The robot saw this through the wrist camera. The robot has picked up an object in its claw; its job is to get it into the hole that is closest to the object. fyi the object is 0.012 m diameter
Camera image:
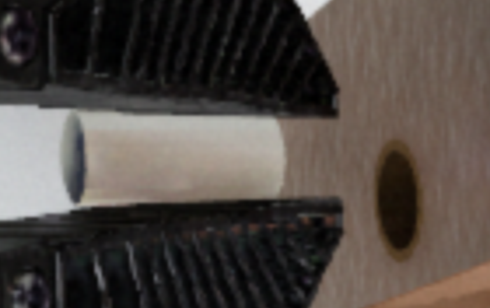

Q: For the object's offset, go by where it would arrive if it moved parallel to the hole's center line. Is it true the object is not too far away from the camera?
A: Yes
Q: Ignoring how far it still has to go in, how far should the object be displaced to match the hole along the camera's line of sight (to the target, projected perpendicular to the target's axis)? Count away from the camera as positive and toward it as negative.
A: +2 mm
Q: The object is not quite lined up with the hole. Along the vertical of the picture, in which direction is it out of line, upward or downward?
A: Upward
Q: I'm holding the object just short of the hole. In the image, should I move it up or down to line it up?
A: down
